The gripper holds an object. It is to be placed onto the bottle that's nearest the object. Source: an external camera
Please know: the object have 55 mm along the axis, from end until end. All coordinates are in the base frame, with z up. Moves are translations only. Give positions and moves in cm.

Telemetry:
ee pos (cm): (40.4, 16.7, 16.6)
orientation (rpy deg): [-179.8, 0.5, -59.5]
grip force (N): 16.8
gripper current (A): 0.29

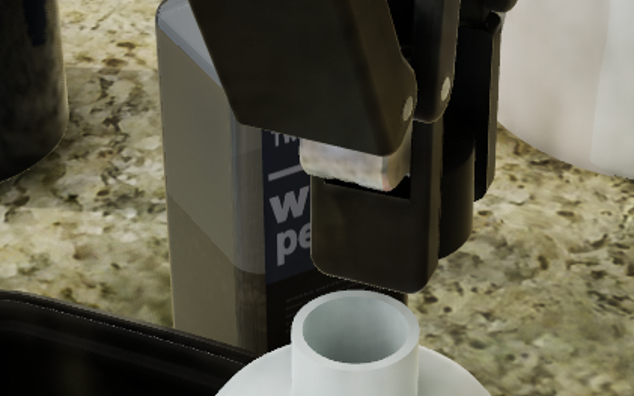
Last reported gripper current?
0.29 A
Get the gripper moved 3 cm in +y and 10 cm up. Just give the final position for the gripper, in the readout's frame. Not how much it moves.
(40.4, 19.7, 26.6)
